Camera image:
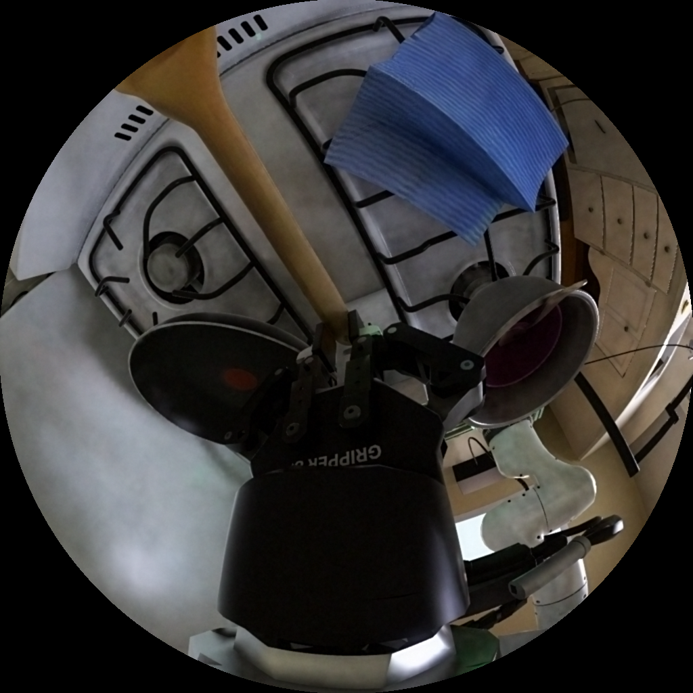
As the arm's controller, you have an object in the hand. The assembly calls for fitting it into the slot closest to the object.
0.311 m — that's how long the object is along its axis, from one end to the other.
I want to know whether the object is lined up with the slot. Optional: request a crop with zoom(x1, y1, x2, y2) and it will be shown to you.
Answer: zoom(280, 240, 400, 360)
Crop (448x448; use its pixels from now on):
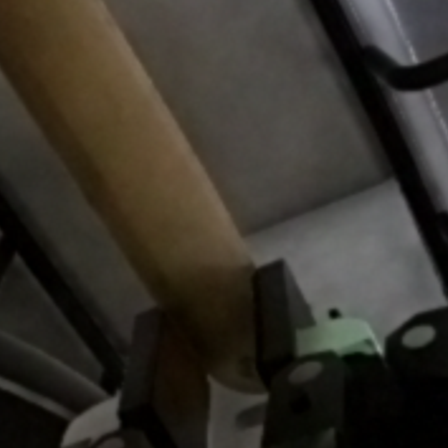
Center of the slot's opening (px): [279, 407]
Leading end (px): [265, 383]
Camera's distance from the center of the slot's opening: 19.4 cm
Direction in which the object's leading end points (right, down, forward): [0.38, 0.57, 0.73]
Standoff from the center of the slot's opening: 6 mm
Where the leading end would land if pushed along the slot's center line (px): [276, 403]
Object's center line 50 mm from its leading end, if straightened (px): [160, 192]
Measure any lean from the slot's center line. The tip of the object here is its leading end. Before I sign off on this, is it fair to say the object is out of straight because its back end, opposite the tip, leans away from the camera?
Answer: No
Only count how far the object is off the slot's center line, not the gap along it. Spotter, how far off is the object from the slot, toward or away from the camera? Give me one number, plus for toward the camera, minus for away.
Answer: -2 mm
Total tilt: 11 degrees
